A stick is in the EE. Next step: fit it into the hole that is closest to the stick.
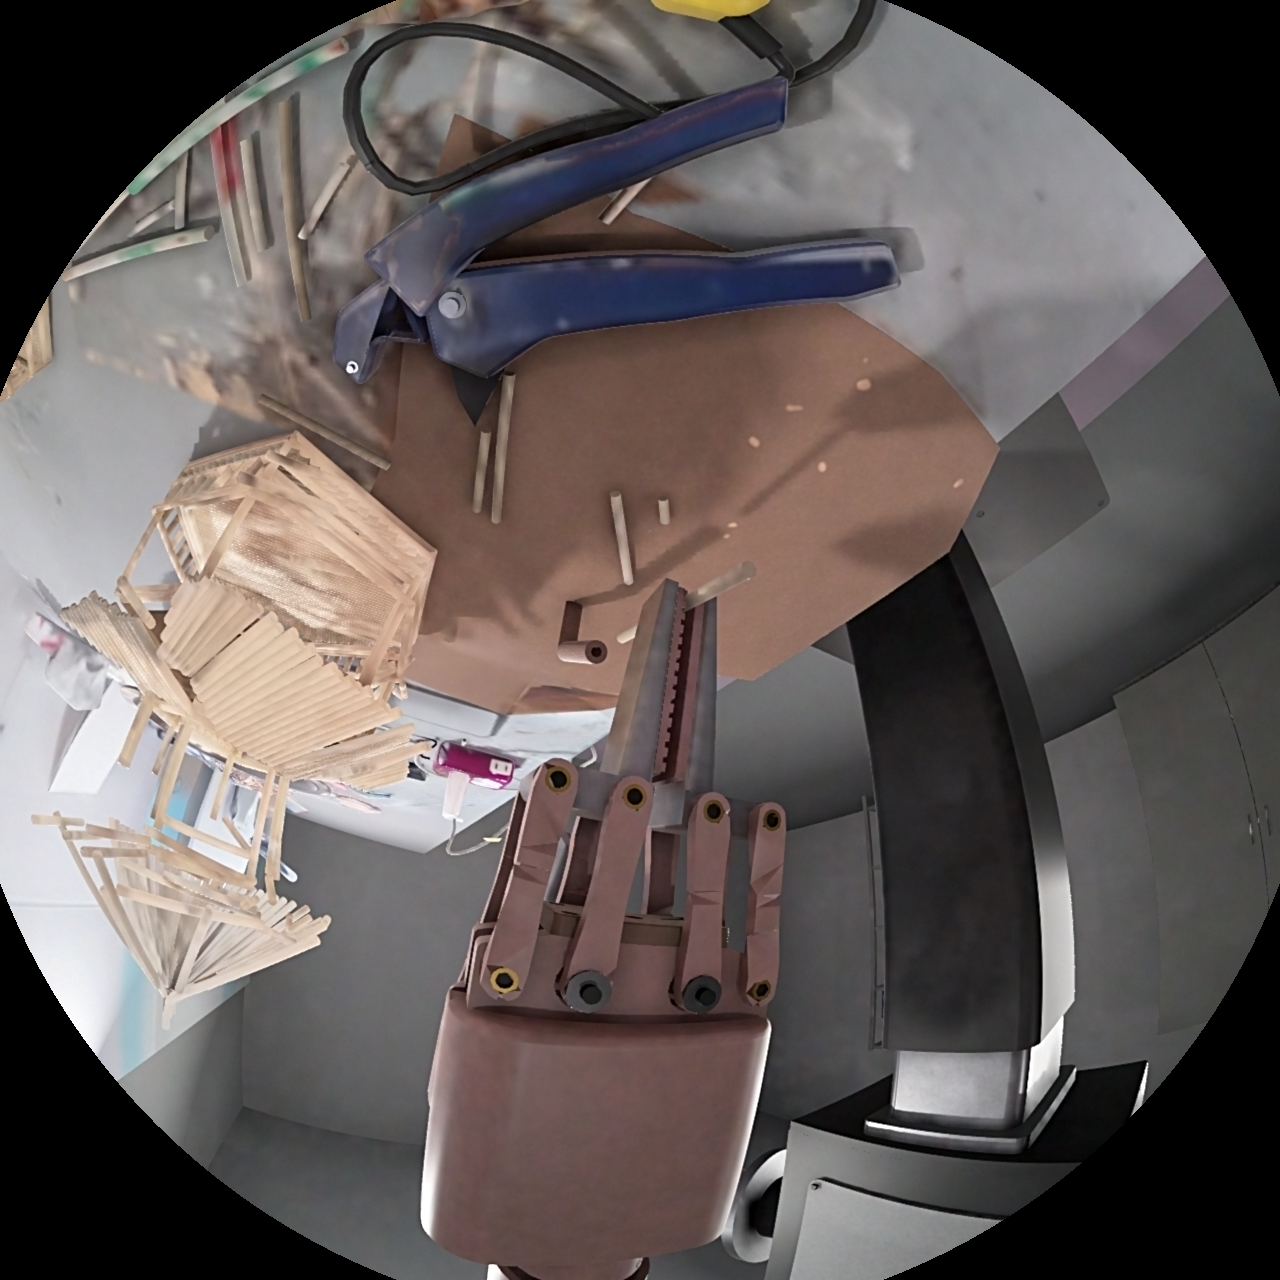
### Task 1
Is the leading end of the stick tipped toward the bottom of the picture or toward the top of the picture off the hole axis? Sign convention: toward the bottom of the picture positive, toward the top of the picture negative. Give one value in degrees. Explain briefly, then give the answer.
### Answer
Leading end at (621, 638)
50 mm back along its center line: (665, 614)
If it were straight, that would be at (675, 635)
The difference has a component of 20.6 px toward the top of the picture
At about 2.95 px/mm, that's 20.6 / 2.95 = 7.0 mm
Its back end leans asin(7.0 / 50) = 8° that way, so its leading end points toward the bottom of the picture
So: 8

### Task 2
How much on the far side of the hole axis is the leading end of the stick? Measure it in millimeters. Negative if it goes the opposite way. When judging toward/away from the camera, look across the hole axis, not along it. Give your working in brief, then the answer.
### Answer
Leading end at (621, 638), hole at (596, 651)
Gap along the axis ≈ 12.8 mm
Pushed straight in, it lands at (611, 638)
Its miss has a component of 15.5 px to the far side
Scale that way ≈ 2.06 px/mm
Offset = 15.5 / 2.06 = 7.5 mm
So: 7.5

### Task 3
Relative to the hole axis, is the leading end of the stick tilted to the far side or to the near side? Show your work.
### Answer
Leading end at (621, 638)
50 mm back along its center line: (665, 614)
If it were straight, that would be at (675, 635)
The difference has a component of 9.1 px to the near side
At about 2.62 px/mm, that's 9.1 / 2.62 = 3.5 mm
Its back end leans asin(3.5 / 50) = 4° that way, so its leading end points to the far side
So: far side

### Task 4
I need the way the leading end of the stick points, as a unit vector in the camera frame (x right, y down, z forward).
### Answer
[-0.33, 0.16, 0.93]

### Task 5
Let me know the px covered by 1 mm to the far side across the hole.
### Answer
2.1

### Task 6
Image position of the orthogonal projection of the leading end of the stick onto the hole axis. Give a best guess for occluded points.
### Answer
(605, 652)
